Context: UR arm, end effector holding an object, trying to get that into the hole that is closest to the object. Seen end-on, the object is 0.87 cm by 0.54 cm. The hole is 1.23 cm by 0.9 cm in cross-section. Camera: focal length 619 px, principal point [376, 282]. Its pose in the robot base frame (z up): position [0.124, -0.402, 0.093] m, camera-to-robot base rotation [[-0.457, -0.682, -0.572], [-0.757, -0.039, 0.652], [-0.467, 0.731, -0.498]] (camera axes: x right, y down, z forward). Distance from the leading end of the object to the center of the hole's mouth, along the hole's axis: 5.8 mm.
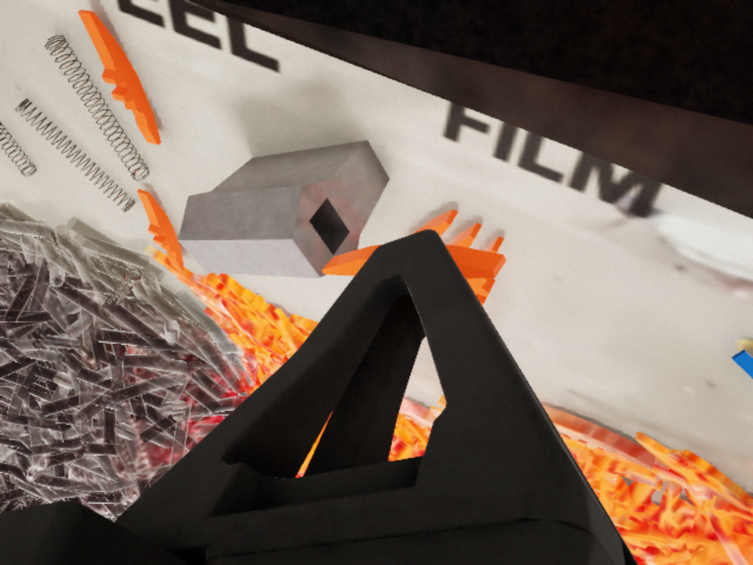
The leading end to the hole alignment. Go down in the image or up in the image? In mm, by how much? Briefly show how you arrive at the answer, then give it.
Leading end at [328, 265], hole at [330, 226]
Gap along the axis ≈ 5.8 mm
Pushed straight in, it lands at [312, 264]
Its miss has a component of 37.9 px down in the image
Scale that way ≈ 3.88 px/mm
Offset = 37.9 / 3.88 = 9.8 mm
Answer: 9.8 mm up
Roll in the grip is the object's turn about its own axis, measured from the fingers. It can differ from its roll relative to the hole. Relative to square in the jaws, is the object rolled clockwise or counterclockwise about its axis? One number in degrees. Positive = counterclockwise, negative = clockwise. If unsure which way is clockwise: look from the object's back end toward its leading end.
-12
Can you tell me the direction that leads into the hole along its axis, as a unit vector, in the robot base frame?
[0.00, 1.00, 0.00]
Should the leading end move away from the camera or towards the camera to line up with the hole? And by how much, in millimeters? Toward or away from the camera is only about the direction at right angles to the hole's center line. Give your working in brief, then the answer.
Leading end at [328, 265], hole at [330, 226]
Gap along the axis ≈ 5.8 mm
Pushed straight in, it lands at [312, 264]
Its miss has a component of 17.4 px towards the camera
Scale that way ≈ 2.79 px/mm
Offset = 17.4 / 2.79 = 6.2 mm
Answer: 6.2 mm away
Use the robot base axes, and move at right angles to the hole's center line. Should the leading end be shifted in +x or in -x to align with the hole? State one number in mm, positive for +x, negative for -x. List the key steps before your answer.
Move down in the image ≈ -9.8 mm, along [-0.71, 0.00, 0.70]
Move away from the camera ≈ 6.2 mm, along [-0.70, 0.00, -0.71]
x: -9.8 × -0.71 + 6.2 × -0.7 = 2.6 mm
Answer: 2.6
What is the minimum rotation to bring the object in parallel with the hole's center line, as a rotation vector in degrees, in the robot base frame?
[0, 0, 0]
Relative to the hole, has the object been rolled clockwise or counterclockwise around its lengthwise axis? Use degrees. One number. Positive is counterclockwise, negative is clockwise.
-8
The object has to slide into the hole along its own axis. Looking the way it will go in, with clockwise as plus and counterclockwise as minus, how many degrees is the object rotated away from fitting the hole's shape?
+8°
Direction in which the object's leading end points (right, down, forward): [-0.76, -0.03, 0.65]
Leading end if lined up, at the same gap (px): [346, 226]
